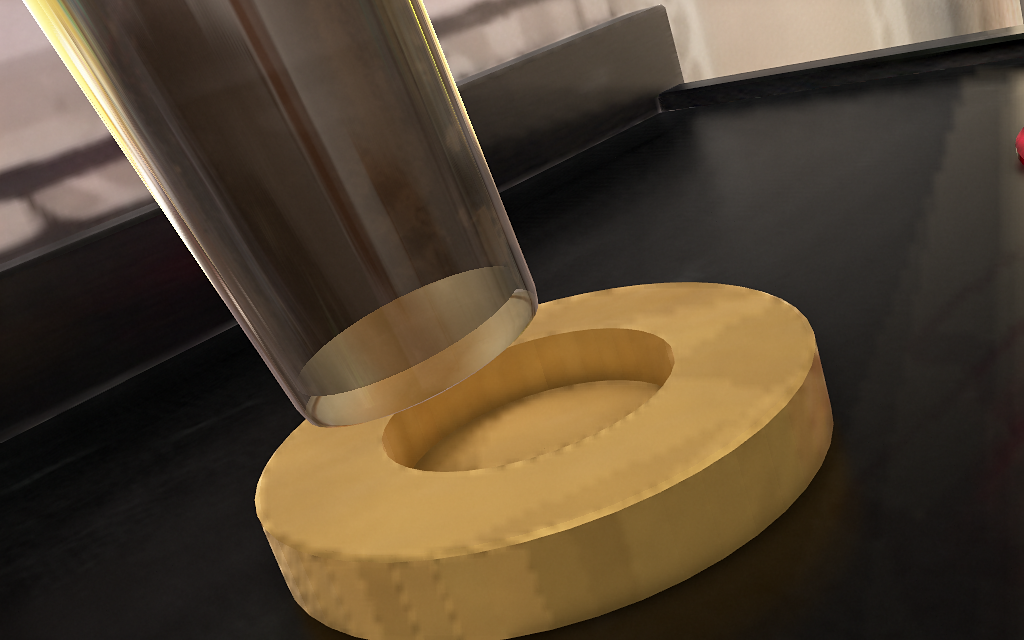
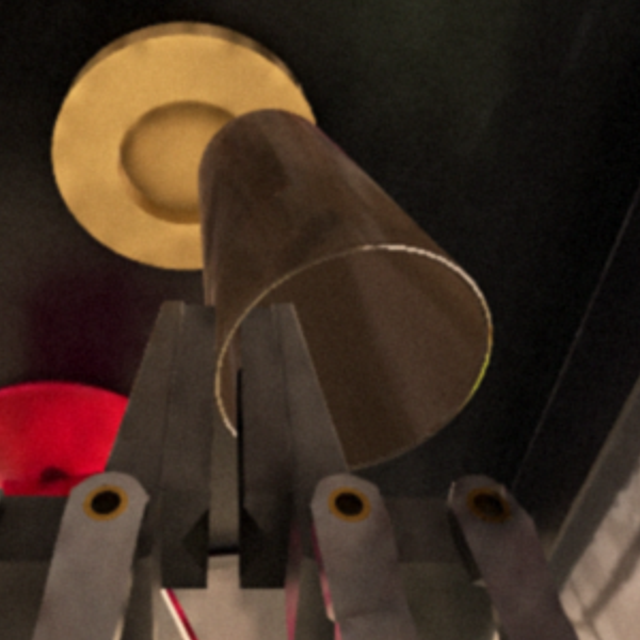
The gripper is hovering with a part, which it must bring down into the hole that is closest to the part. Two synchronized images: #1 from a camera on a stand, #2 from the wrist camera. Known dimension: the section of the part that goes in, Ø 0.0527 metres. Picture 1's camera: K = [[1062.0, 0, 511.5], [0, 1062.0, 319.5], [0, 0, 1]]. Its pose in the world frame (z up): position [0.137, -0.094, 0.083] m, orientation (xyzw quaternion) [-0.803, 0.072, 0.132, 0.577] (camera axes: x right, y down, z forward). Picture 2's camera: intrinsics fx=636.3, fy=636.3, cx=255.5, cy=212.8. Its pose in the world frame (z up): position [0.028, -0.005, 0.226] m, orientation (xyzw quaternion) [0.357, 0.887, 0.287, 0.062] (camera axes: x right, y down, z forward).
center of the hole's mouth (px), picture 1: (526, 392)
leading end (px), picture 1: (423, 357)
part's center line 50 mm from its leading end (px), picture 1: (300, 125)
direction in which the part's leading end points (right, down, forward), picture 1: [0.42, 0.85, 0.31]
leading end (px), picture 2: (265, 172)
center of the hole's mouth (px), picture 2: (189, 166)
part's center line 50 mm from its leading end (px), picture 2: (294, 236)
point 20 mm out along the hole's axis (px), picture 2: (189, 194)
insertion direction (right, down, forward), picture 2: [-0.09, -0.55, 0.83]
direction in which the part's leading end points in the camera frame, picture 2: [-0.17, -0.45, 0.88]
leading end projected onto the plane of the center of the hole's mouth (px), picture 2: (264, 166)
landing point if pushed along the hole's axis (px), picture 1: (430, 379)
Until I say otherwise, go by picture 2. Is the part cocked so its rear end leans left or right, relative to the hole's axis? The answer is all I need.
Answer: right
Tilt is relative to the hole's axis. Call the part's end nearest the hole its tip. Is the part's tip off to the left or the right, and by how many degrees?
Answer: The left, 5°
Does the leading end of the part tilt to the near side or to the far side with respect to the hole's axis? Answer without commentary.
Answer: far side
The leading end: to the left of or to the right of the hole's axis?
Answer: right
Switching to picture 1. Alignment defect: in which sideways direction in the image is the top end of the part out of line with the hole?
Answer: Left
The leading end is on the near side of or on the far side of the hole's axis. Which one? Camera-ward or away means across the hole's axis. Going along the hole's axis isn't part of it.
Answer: far side
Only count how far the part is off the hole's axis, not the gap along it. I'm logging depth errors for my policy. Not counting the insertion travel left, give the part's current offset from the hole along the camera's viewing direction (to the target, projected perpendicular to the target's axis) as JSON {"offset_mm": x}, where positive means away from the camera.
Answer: {"offset_mm": 24}
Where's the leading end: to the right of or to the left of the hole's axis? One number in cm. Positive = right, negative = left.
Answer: -1.6
